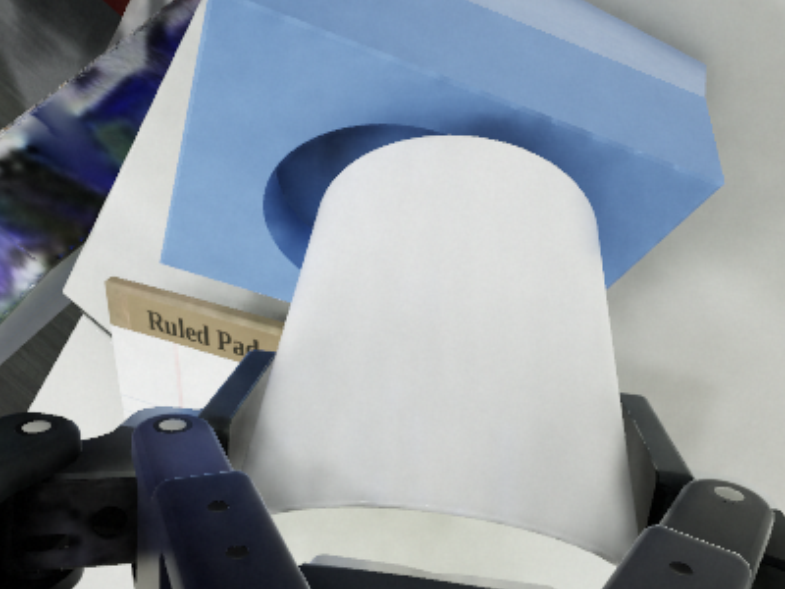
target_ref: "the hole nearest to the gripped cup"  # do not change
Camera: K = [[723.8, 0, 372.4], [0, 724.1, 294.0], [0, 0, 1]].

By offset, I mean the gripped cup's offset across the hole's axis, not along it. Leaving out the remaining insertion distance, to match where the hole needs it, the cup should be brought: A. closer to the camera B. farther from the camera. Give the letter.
B

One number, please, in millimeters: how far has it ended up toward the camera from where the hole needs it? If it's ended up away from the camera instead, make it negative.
+10.2 mm

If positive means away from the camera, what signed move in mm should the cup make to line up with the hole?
+10.2 mm

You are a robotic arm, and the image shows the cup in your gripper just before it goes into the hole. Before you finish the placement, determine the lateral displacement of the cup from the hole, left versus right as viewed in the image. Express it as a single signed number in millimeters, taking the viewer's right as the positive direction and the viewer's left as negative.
+14.9 mm

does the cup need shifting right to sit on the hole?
no
